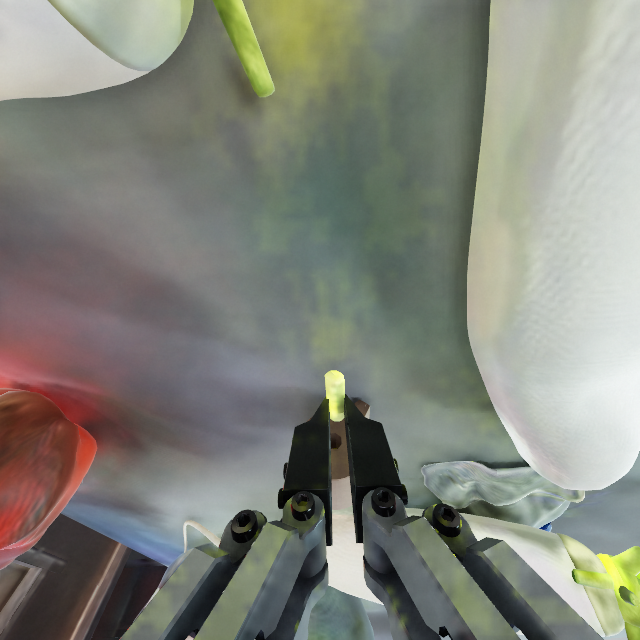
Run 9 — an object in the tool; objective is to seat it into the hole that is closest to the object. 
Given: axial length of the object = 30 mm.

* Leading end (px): x=336, y=416
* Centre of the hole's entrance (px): x=333, y=441
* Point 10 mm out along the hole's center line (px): x=332, y=430
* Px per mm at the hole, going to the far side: 1.7
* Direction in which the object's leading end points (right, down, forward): [0.07, 0.82, 0.57]
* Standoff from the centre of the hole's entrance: 26.6 mm
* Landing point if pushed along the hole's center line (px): x=338, y=444

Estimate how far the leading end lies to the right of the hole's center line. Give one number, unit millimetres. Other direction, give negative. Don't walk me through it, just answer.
2.7

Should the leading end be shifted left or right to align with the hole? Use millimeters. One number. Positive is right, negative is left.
-2.7

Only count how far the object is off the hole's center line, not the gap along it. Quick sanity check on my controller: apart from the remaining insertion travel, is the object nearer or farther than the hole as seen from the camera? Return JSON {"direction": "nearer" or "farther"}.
{"direction": "nearer"}

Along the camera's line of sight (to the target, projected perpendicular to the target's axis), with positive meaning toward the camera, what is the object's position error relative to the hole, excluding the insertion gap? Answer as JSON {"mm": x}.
{"mm": 2.4}

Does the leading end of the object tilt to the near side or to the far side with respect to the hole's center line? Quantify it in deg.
1 degree to the near side

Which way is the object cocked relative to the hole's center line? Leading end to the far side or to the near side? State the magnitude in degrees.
1 degree to the near side
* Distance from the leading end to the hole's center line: 3.6 mm
